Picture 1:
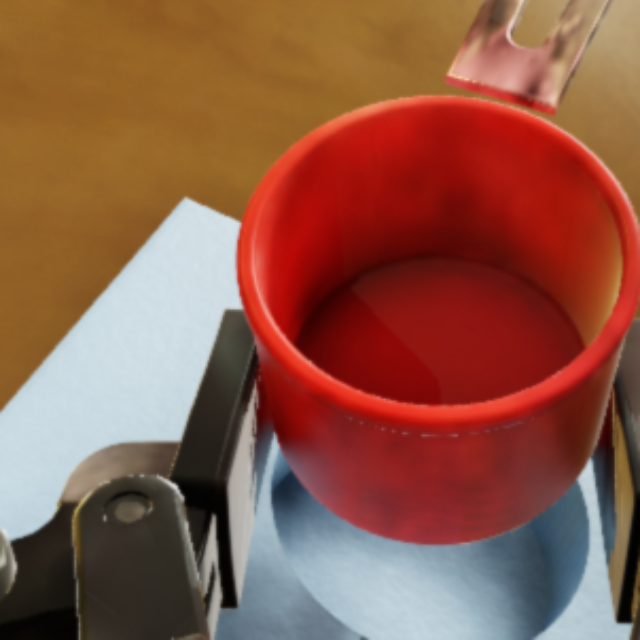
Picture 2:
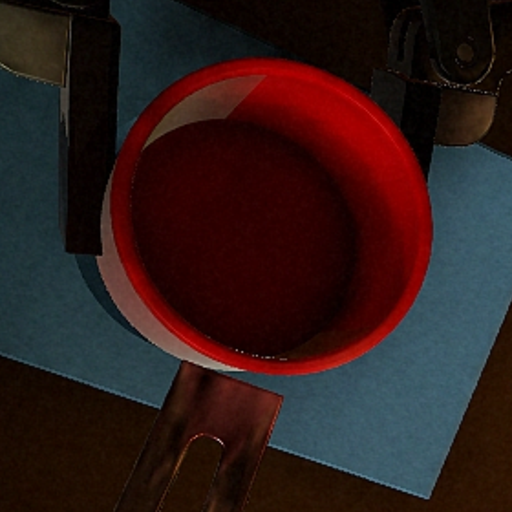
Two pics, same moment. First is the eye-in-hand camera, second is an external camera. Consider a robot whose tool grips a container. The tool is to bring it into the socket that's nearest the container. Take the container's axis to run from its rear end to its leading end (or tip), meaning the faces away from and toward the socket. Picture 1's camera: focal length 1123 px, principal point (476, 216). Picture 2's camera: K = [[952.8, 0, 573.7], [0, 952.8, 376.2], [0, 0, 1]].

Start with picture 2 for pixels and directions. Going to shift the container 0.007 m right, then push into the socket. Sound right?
No. That move goes the wrong way. Tilt the container's rear end 15.1° left and 7.6° down in the image, pivoting on its leading end. Move the container 0.007 m left. Then guide it straight in.
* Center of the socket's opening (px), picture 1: (435, 499)
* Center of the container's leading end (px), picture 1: (438, 386)
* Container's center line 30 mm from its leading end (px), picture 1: (440, 270)
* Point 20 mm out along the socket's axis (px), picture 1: (469, 430)
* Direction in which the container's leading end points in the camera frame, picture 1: [-0.04, 0.61, 0.79]
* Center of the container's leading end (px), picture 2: (237, 241)
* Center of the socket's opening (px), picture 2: (209, 233)
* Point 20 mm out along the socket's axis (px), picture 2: (201, 235)
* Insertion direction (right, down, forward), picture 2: [-0.28, -0.16, 0.95]
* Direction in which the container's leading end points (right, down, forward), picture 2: [-0.52, -0.01, 0.86]
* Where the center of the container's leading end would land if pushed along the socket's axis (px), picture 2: (244, 238)
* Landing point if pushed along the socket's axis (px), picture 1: (393, 490)
